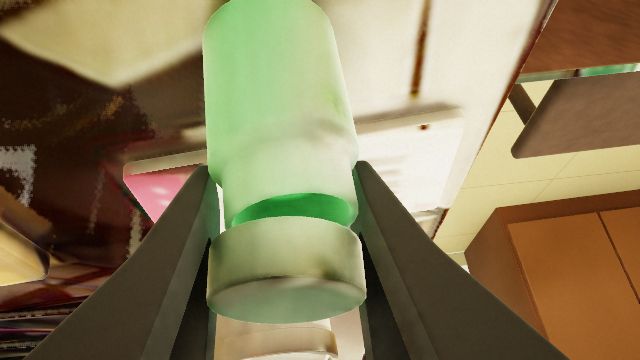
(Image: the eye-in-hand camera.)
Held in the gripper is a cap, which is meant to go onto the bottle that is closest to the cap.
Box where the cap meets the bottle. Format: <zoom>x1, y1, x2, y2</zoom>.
<zoom>190, 80, 470, 360</zoom>
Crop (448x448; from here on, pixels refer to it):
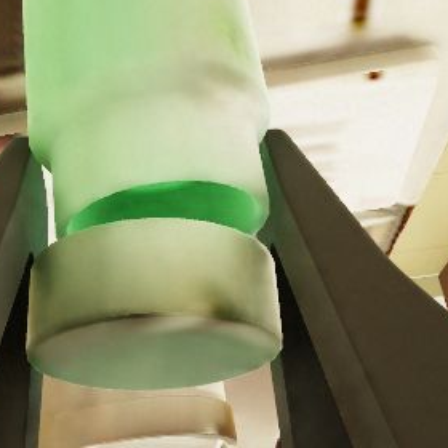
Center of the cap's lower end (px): (153, 270)
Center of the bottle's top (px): (164, 228)
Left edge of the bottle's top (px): (55, 243)
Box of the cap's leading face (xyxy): [31, 215, 273, 312]
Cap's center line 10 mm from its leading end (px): (155, 349)
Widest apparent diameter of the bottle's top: 218 px
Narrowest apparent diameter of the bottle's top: 92 px
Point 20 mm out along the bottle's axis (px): (187, 403)
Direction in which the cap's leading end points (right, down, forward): [-0.06, -0.86, 0.51]
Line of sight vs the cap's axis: 67°
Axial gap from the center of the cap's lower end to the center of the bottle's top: 2 mm
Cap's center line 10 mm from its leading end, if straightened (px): (163, 349)
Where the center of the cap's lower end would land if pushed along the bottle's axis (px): (152, 257)
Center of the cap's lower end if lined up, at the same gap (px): (166, 242)

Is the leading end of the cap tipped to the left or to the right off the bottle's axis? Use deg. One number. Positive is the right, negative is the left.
+5

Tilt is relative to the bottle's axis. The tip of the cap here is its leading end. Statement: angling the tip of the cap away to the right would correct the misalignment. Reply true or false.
false

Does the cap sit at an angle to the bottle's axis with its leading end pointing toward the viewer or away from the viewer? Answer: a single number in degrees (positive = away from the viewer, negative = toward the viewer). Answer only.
+1

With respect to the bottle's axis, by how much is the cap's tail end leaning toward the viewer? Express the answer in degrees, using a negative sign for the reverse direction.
+1

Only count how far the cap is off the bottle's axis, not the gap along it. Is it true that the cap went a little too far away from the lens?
Yes

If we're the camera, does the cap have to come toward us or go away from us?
toward us
